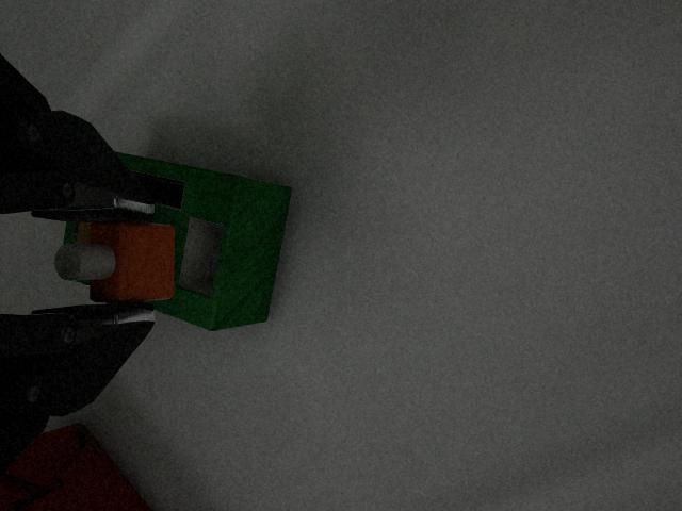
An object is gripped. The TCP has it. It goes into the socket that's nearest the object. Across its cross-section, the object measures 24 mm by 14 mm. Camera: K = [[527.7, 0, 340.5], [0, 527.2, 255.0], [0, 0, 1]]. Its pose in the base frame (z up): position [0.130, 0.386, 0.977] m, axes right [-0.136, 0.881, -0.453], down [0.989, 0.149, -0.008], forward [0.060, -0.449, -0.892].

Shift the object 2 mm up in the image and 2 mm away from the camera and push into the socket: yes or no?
No. Tilt the object's rear end 5° away from the camera, pivoting on its leading end. Roll it 12° clockwise, as seen from its rear end. Then make that move, and slide it straight in.

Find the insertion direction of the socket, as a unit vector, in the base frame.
[0.00, 0.00, -1.00]

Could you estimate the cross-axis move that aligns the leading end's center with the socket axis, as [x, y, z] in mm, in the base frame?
[-1.7, -1.8, 0.0]

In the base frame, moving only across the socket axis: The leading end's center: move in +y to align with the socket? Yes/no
no

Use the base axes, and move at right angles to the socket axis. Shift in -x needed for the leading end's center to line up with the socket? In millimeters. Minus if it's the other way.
2

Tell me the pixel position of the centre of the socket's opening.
(198, 256)

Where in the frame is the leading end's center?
(161, 261)

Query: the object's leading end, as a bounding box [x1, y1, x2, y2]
[145, 226, 177, 297]

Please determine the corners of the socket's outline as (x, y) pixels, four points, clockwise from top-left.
(188, 216), (222, 224), (209, 297), (176, 286)

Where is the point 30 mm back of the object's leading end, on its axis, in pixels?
(85, 261)

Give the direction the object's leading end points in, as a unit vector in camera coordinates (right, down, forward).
[0.38, 0.01, 0.93]

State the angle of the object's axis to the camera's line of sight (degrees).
41°

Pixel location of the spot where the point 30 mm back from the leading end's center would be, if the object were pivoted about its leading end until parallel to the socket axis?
(79, 262)

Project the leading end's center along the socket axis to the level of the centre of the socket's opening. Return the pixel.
(202, 261)
